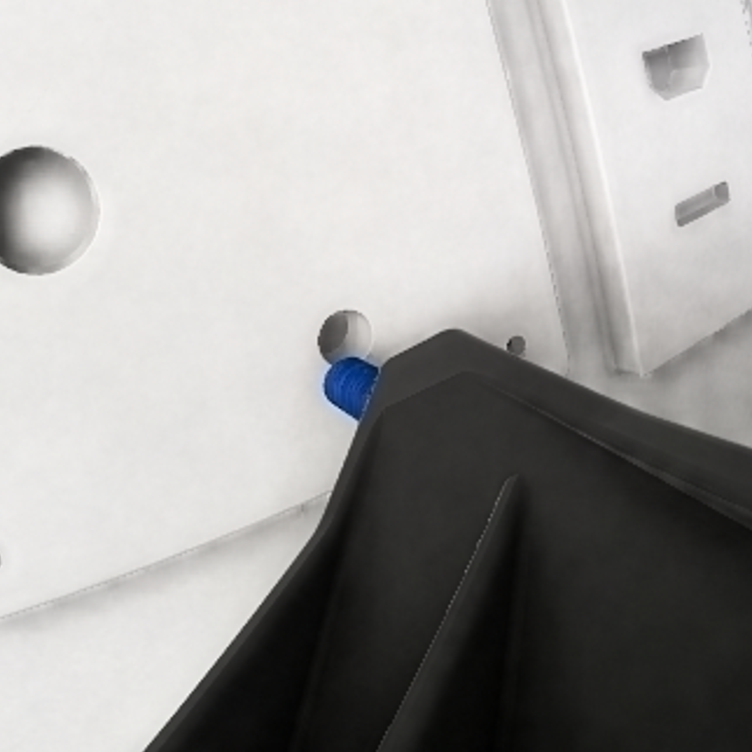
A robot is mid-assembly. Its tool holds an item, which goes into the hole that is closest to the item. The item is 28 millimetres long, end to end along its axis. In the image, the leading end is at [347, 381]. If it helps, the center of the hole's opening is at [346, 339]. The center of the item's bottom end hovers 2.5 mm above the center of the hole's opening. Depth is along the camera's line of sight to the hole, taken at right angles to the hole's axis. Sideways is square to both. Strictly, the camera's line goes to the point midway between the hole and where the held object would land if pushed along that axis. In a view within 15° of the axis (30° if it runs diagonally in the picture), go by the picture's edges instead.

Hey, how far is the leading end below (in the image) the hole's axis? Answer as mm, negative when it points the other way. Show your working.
Leading end at [347, 381], hole at [346, 339]
Gap along the axis ≈ 2.5 mm
Pushed straight in, it lands at [340, 377]
Its miss has a component of 36.9 px down in the image
Scale that way ≈ 6.56 px/mm
Offset = 36.9 / 6.56 = 5.6 mm
Answer: 5.6
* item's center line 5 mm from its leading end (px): [362, 390]
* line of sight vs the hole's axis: 27°
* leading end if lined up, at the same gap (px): [353, 342]
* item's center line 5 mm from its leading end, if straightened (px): [361, 389]
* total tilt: 1°
